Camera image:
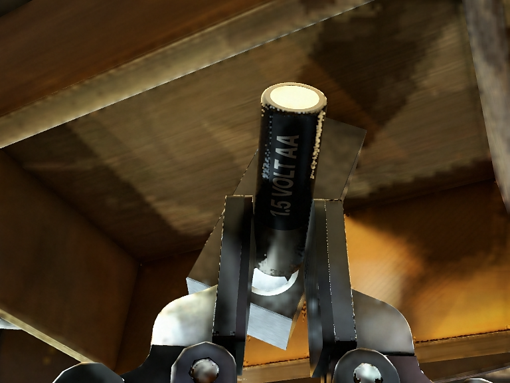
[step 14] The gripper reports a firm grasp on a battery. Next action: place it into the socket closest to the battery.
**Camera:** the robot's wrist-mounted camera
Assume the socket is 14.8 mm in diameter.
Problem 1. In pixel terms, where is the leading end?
(276, 261)
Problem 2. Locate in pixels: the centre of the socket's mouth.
(266, 266)
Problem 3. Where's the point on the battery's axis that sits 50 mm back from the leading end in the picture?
(294, 98)
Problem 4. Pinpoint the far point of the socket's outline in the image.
(269, 243)
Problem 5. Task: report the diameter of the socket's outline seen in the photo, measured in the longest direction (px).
53 px
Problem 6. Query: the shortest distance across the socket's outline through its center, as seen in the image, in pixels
47 px
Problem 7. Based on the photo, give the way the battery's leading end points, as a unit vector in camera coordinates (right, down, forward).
[-0.05, 0.78, 0.63]
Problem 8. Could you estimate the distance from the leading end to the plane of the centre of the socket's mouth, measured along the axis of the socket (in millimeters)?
3.8 mm
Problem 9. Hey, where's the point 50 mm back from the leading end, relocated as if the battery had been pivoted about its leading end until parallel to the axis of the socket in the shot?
(292, 137)
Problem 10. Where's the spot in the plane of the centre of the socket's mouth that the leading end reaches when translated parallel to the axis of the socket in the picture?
(275, 268)
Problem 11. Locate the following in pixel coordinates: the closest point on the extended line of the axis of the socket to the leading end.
(267, 259)
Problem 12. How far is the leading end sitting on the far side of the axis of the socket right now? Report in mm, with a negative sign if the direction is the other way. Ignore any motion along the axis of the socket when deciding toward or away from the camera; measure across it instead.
-0.4
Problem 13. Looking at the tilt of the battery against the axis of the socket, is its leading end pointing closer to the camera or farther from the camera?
Closer
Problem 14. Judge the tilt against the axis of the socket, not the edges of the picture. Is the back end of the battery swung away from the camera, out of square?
Yes
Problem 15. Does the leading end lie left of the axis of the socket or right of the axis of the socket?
Right
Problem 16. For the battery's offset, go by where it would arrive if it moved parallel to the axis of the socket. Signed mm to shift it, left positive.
2.6 mm
